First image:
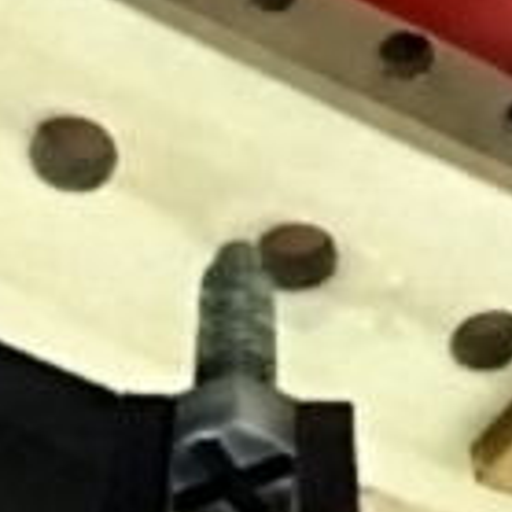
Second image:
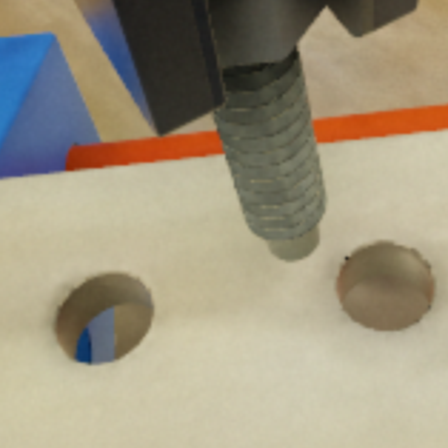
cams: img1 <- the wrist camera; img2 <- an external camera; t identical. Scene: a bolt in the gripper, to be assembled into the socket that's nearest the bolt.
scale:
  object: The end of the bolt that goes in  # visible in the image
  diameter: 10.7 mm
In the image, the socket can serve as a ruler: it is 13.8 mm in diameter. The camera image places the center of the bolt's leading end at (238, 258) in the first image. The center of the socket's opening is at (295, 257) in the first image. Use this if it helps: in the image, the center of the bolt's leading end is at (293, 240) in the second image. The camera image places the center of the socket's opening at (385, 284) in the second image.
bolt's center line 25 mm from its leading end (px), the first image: (235, 354)
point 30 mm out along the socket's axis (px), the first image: (302, 379)
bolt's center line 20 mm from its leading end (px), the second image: (270, 144)
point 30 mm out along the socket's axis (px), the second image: (382, 161)
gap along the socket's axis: 10.8 mm
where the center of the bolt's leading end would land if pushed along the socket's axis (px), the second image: (300, 278)
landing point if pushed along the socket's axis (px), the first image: (238, 218)

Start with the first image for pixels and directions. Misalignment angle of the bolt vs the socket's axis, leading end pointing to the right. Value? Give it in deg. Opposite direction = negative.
0

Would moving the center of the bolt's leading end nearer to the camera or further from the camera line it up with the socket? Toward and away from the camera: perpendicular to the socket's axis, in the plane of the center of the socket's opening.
further

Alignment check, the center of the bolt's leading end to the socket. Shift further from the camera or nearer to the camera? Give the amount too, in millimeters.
8.4 mm further

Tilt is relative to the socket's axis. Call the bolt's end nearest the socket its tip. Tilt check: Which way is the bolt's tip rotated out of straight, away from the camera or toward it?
The tip is rotated 5° away from the camera.

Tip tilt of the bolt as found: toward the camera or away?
As found, the tip is tilted 5° away from the camera.
